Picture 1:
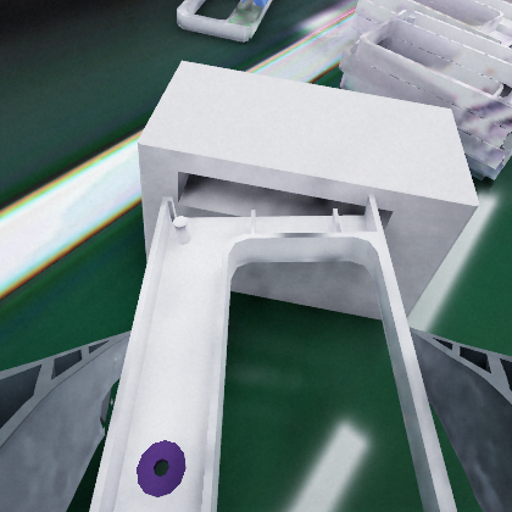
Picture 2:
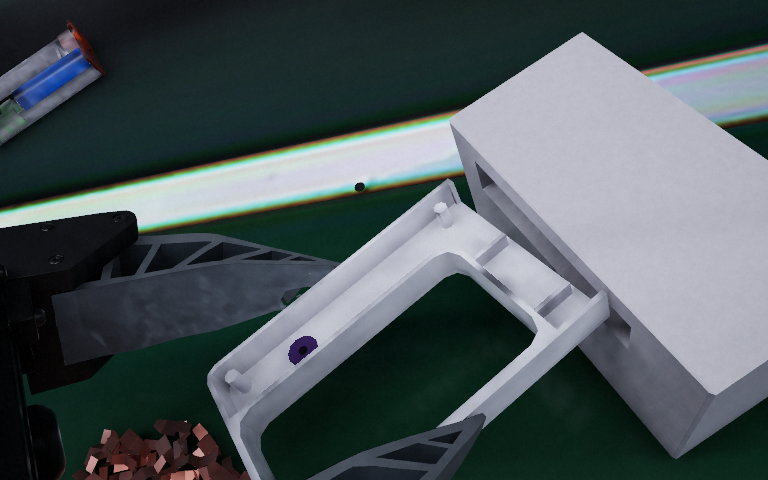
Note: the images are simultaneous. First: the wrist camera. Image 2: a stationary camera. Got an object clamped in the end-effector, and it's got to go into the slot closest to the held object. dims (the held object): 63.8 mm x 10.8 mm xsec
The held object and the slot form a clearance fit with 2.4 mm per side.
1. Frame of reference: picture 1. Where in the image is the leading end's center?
(267, 207)

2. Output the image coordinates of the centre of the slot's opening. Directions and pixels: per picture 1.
(281, 207)

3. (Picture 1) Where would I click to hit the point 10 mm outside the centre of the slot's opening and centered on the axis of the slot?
(277, 231)

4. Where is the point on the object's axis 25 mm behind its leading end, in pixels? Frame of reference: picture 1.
(268, 275)

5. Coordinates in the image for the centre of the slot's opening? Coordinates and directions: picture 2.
(545, 247)

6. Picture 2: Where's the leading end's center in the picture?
(520, 239)

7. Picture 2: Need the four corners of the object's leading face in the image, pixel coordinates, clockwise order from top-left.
(447, 178), (607, 293), (610, 315), (456, 200)

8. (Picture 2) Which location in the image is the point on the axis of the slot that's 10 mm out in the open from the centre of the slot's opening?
(516, 266)

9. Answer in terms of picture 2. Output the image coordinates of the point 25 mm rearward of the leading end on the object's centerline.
(454, 294)

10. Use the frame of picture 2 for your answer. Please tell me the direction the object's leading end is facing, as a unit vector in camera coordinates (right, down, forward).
[0.77, -0.62, 0.13]

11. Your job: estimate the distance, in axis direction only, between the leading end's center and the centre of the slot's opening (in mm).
5 mm

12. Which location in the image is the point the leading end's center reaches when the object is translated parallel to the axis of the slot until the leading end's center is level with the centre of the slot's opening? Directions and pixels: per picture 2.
(534, 230)

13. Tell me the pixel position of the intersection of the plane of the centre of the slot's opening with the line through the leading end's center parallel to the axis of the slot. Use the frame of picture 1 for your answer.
(270, 196)

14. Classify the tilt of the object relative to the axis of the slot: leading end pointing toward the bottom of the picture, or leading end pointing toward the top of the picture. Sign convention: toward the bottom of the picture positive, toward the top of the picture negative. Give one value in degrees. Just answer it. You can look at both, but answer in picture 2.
-6

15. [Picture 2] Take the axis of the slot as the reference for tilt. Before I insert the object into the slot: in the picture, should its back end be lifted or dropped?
Lifted

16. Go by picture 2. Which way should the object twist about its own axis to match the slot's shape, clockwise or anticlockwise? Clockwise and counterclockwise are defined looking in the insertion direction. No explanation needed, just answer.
Clockwise

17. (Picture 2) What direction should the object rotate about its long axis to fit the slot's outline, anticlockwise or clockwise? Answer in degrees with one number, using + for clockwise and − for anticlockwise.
8

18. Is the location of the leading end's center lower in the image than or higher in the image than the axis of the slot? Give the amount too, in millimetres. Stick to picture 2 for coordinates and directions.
Higher, 6 mm

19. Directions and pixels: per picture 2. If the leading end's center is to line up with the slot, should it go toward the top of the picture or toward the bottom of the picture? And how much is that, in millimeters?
Down, 6 mm

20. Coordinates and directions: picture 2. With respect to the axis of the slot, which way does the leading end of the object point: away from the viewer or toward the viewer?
Away

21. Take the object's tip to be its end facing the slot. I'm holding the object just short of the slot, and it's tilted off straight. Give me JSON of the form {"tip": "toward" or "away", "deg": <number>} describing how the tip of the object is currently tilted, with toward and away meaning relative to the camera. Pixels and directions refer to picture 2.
{"tip": "away", "deg": 5}

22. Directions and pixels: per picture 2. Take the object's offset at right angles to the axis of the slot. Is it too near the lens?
Yes

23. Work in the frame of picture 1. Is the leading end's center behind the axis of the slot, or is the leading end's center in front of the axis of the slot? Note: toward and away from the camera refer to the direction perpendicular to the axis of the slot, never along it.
In front
